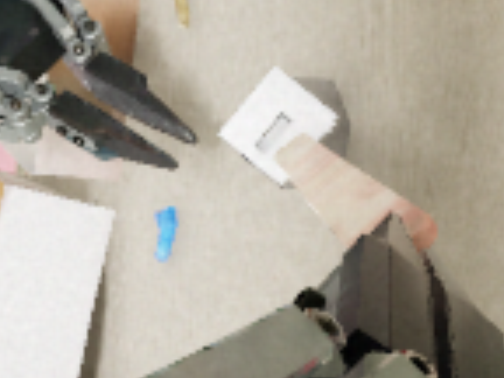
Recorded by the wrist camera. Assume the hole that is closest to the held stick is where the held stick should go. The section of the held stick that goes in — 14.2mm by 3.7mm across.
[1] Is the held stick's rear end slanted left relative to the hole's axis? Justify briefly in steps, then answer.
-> Leading end at [289, 147]
50 mm back along its center line: [307, 163]
If it were straight, that would be at [291, 129]
The difference has a component of 16.5 px right
At about 3.36 px/mm, that's 16.5 / 3.36 = 4.9 mm
Its rear end leans asin(4.9 / 50) = 6° that way, so its leading end points left
Answer: no
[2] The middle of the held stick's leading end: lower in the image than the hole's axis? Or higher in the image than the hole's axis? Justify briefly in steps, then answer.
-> Leading end at [289, 147], hole at [273, 133]
Gap along the axis ≈ 2.3 mm
Pushed straight in, it lands at [289, 147]
Its miss has a component of 14.1 px down in the image
Scale that way ≈ 2.8 px/mm
Offset = 14.1 / 2.8 = 5.0 mm
Answer: lower
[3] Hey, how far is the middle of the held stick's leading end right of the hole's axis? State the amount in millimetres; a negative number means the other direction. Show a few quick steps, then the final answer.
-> Leading end at [289, 147], hole at [273, 133]
Gap along the axis ≈ 2.3 mm
Pushed straight in, it lands at [289, 147]
Its miss has a component of 16.5 px right
Scale that way ≈ 2.84 px/mm
Offset = 16.5 / 2.84 = 5.8 mm
Answer: 5.8
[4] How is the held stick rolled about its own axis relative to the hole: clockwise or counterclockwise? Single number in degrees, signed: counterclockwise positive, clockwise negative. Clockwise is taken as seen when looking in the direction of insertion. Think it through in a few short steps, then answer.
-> Across its leading end, its midline runs from [279, 155] to [300, 138]
Matched to the hole, that would run from [281, 157] to [298, 136]
So it's rolled about 13° clockwise
Answer: -13
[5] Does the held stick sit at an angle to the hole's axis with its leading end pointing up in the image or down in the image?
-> up
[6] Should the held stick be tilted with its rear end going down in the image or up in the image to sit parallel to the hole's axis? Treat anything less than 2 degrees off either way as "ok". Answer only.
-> up
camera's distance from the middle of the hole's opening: 33.8 cm
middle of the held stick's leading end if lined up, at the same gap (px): [273, 132]
